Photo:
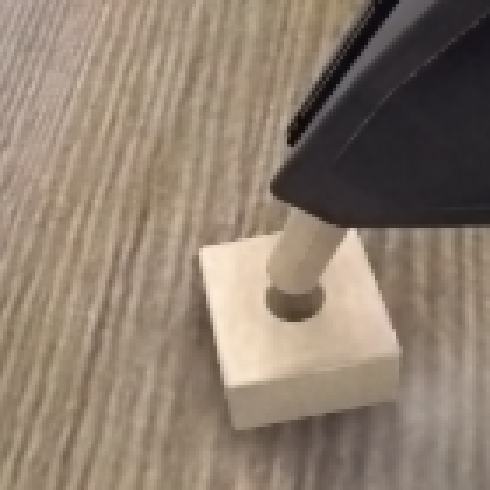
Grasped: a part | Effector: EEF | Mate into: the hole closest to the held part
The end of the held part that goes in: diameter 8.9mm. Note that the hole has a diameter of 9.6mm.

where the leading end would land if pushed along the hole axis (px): [292, 295]
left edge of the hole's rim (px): [265, 298]
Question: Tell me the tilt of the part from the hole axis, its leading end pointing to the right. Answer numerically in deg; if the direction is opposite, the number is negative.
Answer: -19
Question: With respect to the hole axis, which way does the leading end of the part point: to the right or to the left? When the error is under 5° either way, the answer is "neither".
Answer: left
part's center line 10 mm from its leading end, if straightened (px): [288, 233]
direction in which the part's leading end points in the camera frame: [-0.17, 0.49, 0.86]
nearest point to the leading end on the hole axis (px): [293, 274]
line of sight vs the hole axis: 36°
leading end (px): [290, 273]
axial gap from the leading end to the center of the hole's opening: 6.1 mm
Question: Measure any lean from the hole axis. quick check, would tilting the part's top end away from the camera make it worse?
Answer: no
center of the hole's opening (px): [294, 296]
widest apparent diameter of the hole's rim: 59 px
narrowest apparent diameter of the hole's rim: 46 px
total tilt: 20°
